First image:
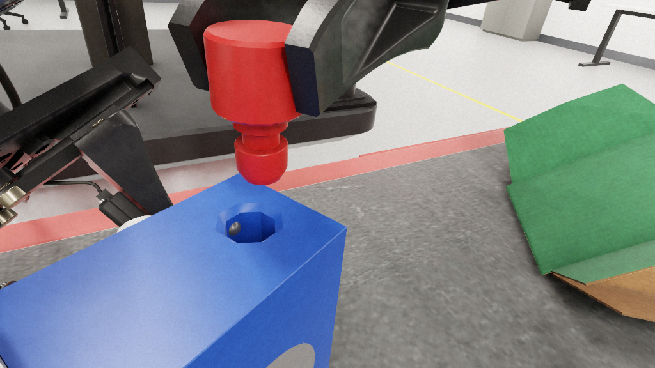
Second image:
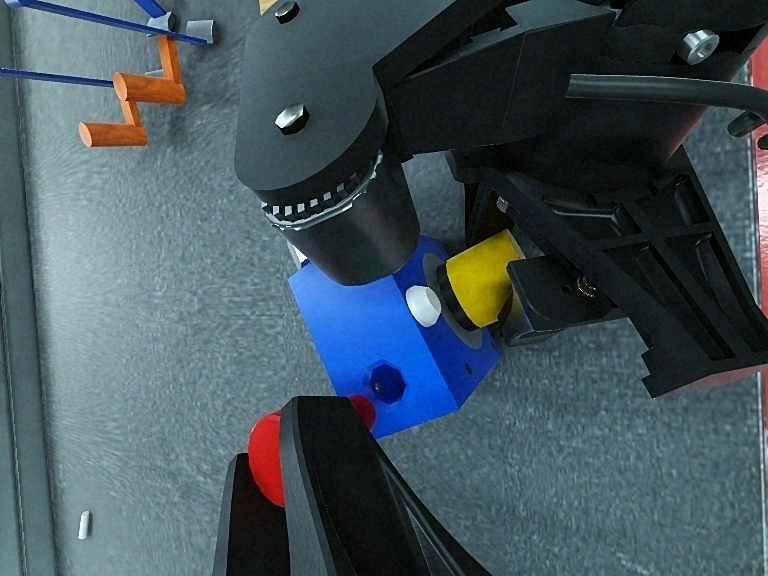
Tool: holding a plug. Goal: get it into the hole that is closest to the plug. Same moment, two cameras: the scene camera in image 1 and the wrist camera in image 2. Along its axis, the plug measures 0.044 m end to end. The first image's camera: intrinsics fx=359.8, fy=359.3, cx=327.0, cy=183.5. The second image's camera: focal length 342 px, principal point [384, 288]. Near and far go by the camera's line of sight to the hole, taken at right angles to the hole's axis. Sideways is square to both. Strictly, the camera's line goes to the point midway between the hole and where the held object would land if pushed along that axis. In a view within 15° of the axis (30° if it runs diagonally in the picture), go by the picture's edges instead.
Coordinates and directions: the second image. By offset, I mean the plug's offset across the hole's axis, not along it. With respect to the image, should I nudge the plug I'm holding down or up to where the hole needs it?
up
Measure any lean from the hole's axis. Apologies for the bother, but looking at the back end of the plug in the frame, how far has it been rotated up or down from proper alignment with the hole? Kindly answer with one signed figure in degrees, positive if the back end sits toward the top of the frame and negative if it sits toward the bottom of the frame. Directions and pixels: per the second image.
+2°
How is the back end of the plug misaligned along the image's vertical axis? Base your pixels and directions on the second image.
Tilted up
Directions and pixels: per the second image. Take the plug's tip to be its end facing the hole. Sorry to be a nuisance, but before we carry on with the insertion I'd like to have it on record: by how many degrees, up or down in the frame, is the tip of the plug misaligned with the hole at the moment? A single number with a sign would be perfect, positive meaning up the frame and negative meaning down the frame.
-2°
